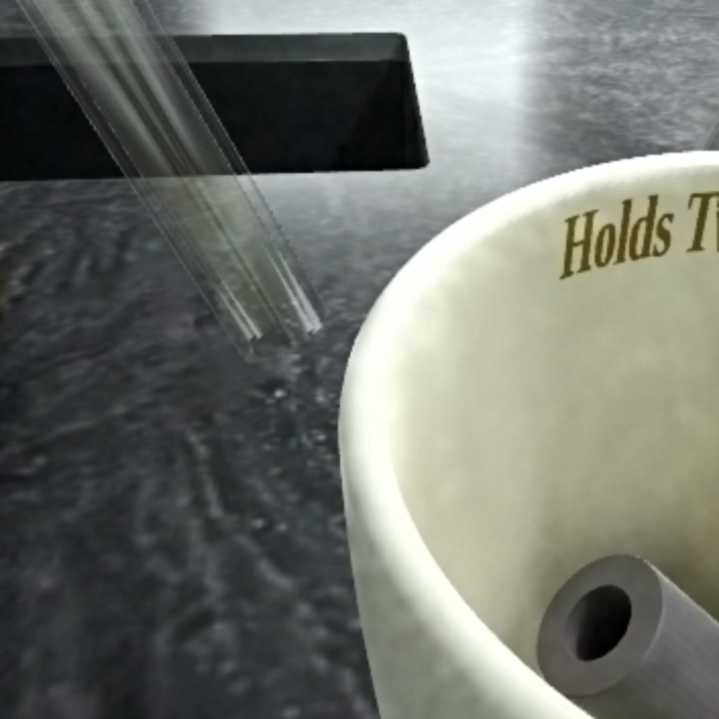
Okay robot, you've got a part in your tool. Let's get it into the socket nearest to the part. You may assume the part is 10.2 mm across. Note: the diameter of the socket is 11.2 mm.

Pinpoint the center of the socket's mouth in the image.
(596, 622)
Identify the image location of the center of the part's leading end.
(286, 334)
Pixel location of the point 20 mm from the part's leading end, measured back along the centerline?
(181, 163)
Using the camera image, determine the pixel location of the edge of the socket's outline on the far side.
(575, 604)
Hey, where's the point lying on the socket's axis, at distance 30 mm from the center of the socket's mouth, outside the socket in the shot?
(446, 504)
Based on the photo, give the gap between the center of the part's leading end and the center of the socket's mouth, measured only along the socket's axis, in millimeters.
59.6 mm
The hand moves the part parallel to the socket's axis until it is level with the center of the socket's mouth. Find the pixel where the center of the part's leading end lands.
(623, 609)
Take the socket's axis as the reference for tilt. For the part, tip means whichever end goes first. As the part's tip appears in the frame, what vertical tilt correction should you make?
Tip tilted up
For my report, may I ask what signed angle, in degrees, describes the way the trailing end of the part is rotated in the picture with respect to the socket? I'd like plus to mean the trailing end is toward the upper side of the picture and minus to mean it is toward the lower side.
+18.4°
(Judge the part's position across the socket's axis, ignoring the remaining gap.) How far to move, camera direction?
2.5 mm away from the camera.
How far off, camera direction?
2.5 mm too close to the camera.
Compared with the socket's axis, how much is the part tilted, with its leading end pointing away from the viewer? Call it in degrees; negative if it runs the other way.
+3.7
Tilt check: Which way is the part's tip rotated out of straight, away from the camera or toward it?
The tip is rotated 3.7° away from the camera.
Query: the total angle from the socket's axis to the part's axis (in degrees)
18.7°
